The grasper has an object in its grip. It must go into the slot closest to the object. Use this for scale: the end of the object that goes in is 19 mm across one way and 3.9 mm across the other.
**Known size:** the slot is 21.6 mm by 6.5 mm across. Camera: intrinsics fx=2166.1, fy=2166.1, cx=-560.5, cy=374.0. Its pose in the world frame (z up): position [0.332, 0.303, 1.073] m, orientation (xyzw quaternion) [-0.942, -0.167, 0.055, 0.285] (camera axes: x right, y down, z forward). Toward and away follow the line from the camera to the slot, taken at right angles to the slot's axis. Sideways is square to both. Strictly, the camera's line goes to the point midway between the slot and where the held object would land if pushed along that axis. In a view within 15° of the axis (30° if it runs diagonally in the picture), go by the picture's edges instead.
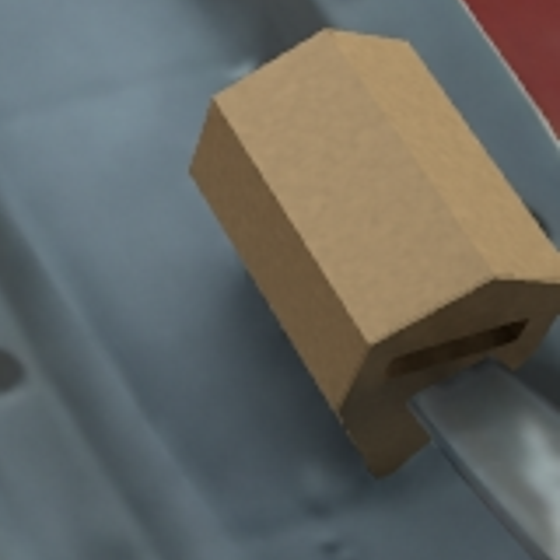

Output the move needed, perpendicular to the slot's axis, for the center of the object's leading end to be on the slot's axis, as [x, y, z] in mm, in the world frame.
[2.3, 1.7, 0.8]

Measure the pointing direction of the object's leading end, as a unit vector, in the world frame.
[-0.72, 0.69, -0.05]

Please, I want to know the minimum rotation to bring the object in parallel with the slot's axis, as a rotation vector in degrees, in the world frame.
[2, 2, -11]

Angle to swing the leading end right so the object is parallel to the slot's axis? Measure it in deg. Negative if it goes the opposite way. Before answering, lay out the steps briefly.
Leading end at [448, 378]
20 mm back along its center line: [549, 482]
If it were straight, that would be at [524, 494]
The difference has a component of 28.3 px right
At about 7.85 px/mm, that's 28.3 / 7.85 = 3.6 mm
Its rear end leans asin(3.6 / 20) = 10° that way, so its leading end points left
Final answer: 10

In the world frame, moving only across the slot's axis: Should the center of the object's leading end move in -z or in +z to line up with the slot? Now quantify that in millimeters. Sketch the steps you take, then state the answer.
Move right ≈ 2.8 mm, along [0.66, 0.48, 0.58]
Move away from the camera ≈ 0.9 mm, along [0.47, 0.34, -0.81]
z: 2.8 × 0.58 + 0.9 × -0.81 = 0.9 mm
Final answer: +z, 0.9 mm

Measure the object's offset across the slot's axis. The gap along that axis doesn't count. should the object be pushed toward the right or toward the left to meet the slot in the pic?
toward the right

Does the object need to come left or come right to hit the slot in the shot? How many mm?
Right, 2.8 mm
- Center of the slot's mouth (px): [454, 349]
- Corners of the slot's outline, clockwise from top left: [391, 358], [531, 316], [516, 341], [379, 382]
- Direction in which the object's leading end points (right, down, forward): [-0.44, -0.71, 0.54]
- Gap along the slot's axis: 3.8 mm
